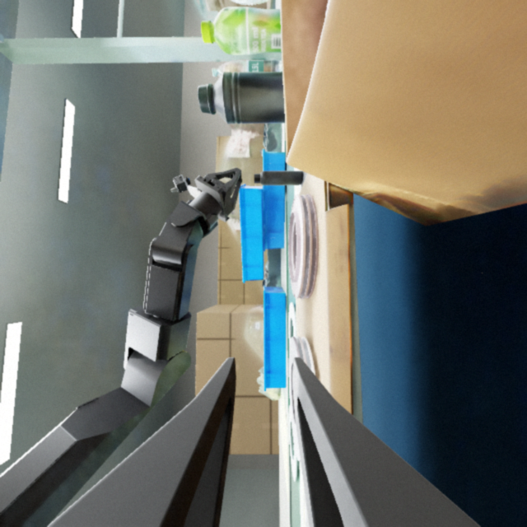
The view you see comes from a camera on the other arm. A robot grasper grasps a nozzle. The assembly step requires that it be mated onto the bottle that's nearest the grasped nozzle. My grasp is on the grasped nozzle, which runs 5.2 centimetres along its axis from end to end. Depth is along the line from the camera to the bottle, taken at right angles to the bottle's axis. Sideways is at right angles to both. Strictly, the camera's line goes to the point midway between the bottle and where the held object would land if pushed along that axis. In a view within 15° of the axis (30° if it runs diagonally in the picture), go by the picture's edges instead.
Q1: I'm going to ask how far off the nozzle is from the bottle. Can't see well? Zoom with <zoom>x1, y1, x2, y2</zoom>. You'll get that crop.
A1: <zoom>180, 130, 280, 230</zoom>
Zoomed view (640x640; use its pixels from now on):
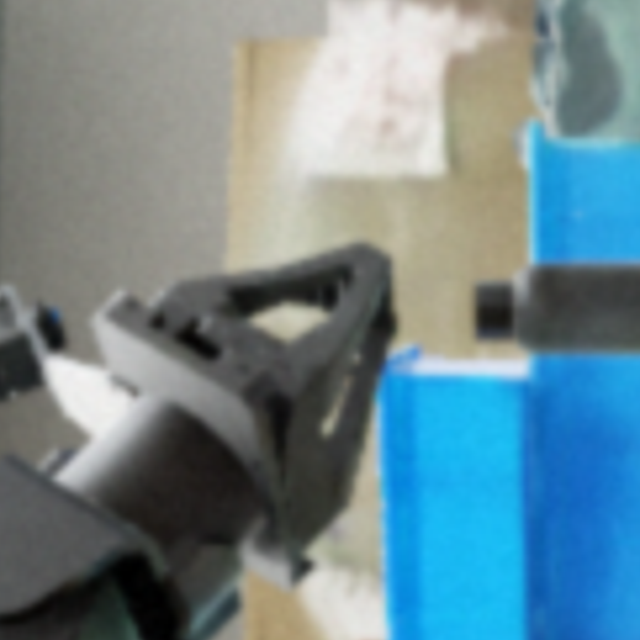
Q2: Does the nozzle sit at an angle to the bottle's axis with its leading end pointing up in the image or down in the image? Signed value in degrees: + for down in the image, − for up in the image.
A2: 0
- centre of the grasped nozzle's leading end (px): (390, 292)
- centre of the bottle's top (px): (474, 310)
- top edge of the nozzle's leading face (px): (389, 253)
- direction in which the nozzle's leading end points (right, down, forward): [1.00, -0.01, 0.01]
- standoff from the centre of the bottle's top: 30 mm
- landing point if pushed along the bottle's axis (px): (474, 292)
